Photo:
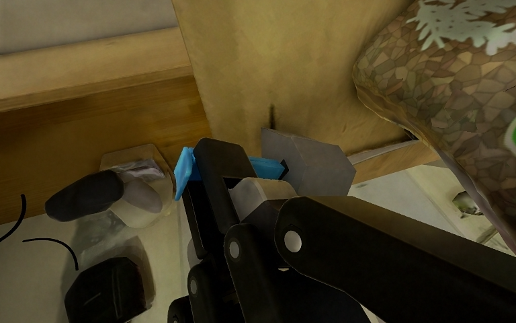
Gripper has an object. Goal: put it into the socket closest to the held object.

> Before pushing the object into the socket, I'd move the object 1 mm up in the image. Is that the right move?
No. Swing the object's rear end 13° farther from the camera, pivoting on its leading end. Twist it 14° clockwise, as seen from its rear end. Then make that move, and push it straight in.

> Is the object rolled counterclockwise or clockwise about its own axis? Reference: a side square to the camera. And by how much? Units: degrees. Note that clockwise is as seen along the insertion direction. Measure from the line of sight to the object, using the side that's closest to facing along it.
clockwise, 35°

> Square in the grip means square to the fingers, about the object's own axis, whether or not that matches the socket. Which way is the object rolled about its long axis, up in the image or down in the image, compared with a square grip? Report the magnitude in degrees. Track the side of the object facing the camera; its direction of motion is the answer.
up, 12°

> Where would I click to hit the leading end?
(275, 173)

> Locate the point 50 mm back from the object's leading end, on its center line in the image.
(196, 166)

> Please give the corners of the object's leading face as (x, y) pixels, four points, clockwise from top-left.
(277, 159), (285, 168), (274, 186), (266, 177)

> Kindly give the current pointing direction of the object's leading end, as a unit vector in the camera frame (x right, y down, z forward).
[0.71, 0.09, 0.70]

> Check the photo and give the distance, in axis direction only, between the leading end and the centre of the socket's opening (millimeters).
3 mm

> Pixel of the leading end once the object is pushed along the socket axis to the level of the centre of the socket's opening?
(280, 173)

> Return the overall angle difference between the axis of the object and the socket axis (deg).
13°
